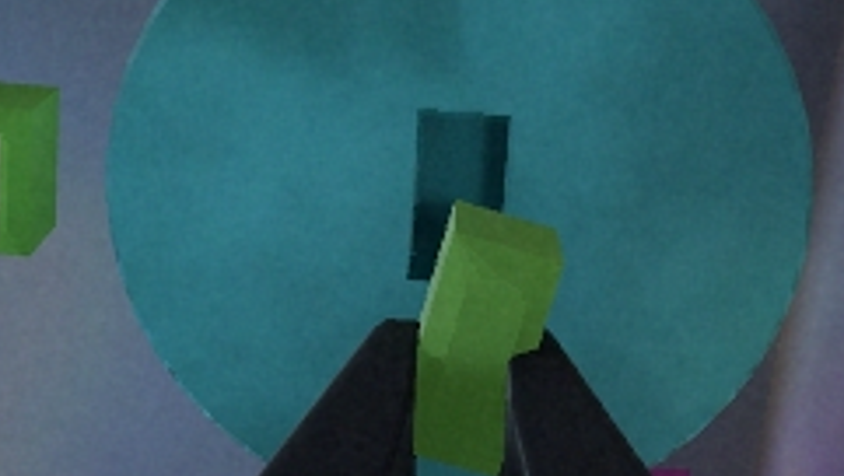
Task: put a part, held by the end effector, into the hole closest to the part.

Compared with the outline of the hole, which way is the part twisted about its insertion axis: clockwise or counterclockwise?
It's twisted clockwise.

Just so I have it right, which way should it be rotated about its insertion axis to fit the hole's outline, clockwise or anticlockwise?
Anticlockwise

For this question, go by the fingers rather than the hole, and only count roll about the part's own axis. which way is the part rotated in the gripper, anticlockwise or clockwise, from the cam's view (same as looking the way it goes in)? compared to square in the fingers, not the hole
clockwise

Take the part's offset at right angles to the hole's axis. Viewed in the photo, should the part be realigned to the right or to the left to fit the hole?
Left

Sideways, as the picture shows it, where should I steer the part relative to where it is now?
Further left

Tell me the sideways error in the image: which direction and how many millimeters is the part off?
Right, 2.2 mm

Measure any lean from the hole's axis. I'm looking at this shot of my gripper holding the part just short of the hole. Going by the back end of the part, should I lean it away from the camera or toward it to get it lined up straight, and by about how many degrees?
Away from the camera, 5.6°
